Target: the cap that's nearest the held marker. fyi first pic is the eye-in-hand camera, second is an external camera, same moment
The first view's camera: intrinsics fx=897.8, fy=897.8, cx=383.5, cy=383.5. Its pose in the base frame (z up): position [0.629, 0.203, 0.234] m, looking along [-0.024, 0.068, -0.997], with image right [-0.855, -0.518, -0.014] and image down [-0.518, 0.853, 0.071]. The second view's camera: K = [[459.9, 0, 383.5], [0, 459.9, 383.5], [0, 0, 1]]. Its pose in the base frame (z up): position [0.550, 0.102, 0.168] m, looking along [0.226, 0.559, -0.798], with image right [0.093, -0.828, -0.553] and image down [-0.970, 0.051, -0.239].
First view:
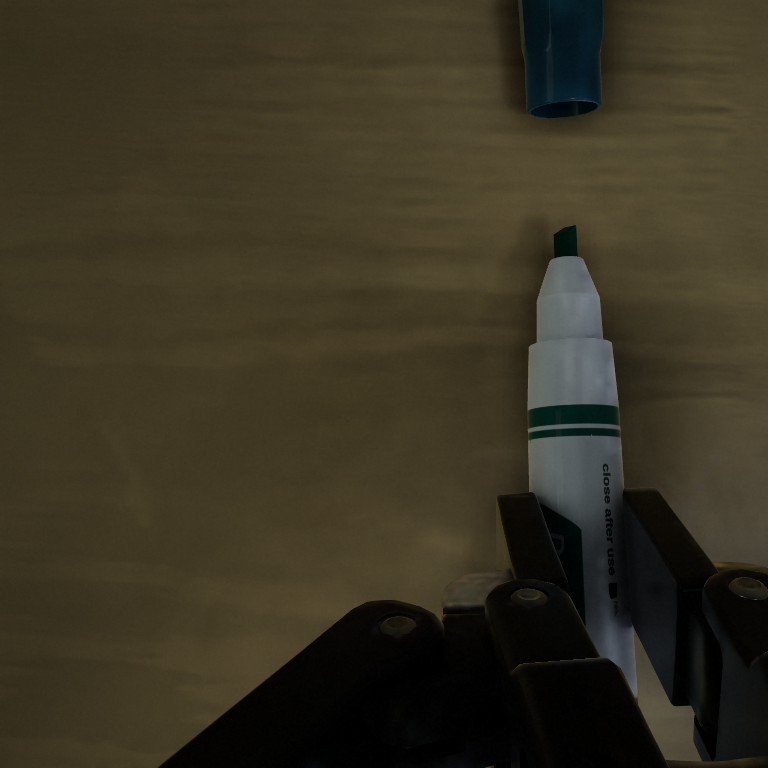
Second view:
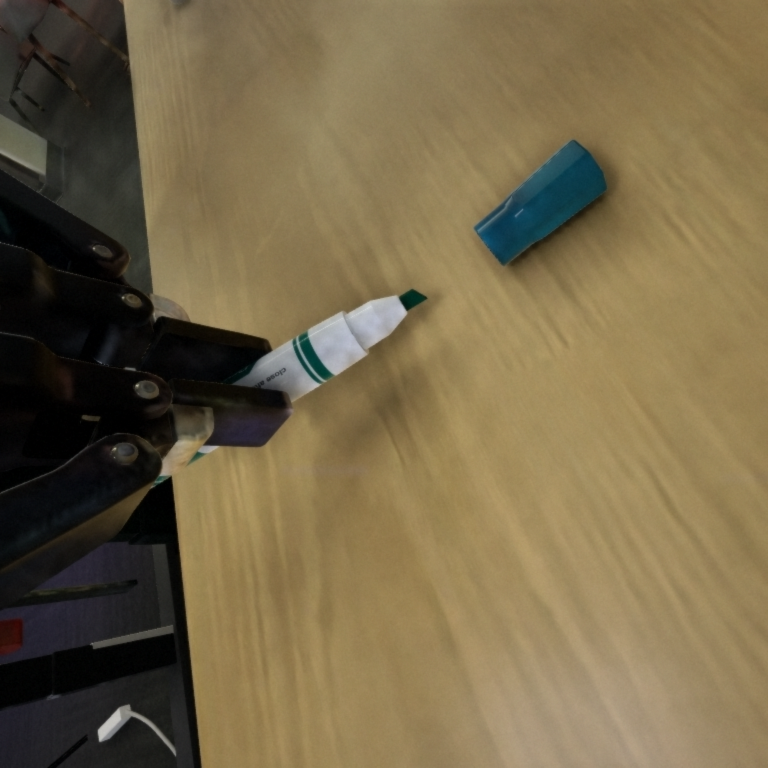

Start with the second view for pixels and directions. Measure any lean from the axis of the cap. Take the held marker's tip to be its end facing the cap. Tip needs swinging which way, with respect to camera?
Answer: Toward the camera.

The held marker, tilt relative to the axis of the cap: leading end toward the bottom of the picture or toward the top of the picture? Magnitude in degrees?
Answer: Down, 8.7°

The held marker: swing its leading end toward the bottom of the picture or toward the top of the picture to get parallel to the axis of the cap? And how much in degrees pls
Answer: Up, 8.7°

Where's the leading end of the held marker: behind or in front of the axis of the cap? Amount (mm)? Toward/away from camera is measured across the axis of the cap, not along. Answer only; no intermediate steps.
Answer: In front, 0.8 mm

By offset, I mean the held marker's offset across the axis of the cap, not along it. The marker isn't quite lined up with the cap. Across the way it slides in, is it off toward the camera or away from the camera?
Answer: toward
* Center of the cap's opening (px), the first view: [564, 109]
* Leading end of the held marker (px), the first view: [566, 224]
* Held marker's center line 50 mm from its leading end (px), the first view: [577, 479]
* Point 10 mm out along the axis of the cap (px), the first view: [566, 160]
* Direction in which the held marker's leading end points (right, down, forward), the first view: [-0.01, -0.99, 0.15]
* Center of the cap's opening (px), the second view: [488, 247]
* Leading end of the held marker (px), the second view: [424, 293]
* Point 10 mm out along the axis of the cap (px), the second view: [460, 270]
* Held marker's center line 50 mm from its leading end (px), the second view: [291, 374]
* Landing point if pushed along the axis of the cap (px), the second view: [485, 243]
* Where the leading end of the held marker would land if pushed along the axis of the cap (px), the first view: [562, 107]
